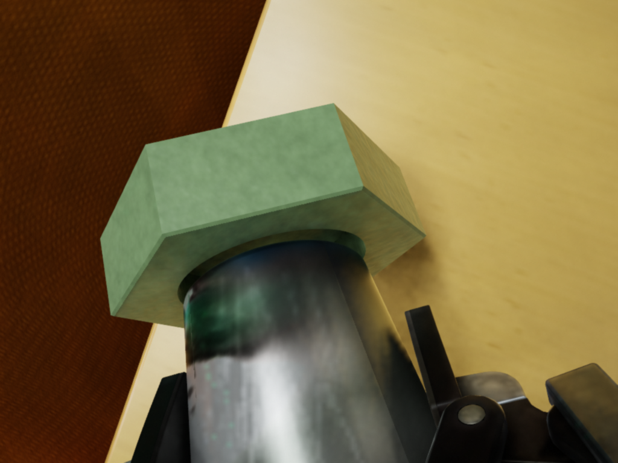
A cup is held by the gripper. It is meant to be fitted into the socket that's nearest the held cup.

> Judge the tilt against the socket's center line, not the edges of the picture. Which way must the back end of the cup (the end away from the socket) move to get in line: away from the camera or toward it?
Away from the camera

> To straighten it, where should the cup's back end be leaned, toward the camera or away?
It should be leaned away from the camera.
